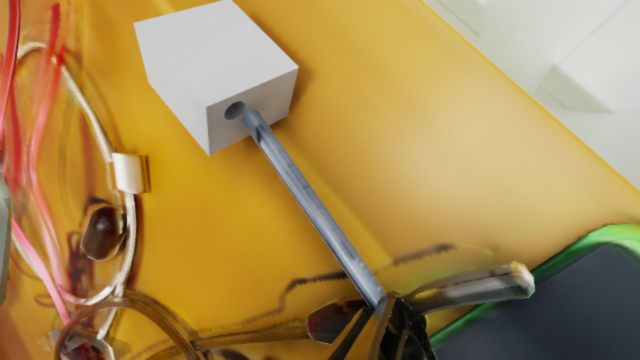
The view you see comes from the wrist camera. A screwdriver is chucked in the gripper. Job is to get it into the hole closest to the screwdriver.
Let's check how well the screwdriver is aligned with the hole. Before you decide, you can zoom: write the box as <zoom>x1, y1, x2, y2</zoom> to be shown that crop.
<zoom>200, 70, 300, 170</zoom>
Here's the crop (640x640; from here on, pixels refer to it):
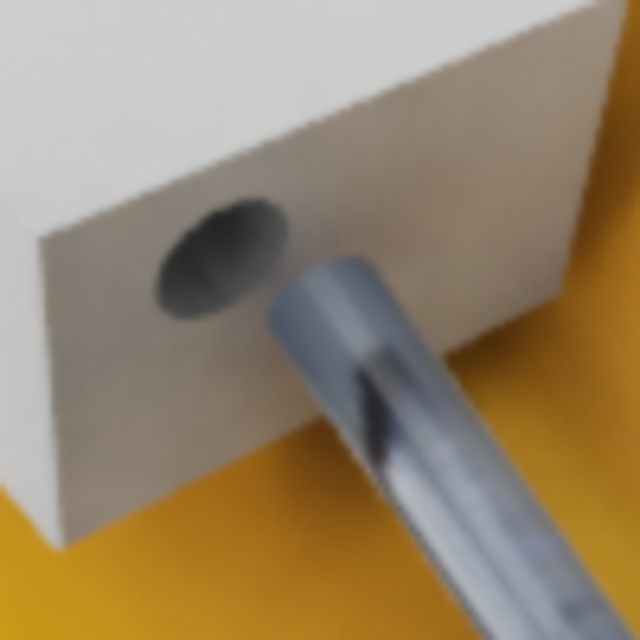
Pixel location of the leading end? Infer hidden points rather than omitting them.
[321, 297]
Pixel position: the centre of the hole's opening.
[223, 260]
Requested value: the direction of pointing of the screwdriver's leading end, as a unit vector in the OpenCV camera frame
[-0.57, -0.79, 0.21]
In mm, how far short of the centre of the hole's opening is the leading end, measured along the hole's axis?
2.3 mm
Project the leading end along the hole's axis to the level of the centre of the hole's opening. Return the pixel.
[297, 271]
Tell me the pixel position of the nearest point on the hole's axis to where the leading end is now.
[247, 288]
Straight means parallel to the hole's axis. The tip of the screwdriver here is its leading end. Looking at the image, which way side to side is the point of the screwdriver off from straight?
Right
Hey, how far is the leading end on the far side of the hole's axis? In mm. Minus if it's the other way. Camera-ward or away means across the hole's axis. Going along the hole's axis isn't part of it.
+5.9
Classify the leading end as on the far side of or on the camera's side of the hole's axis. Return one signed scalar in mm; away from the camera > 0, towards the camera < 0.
+5.9
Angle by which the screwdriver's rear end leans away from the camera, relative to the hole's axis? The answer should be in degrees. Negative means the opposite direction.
+2
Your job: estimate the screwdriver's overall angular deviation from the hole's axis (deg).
7 degrees
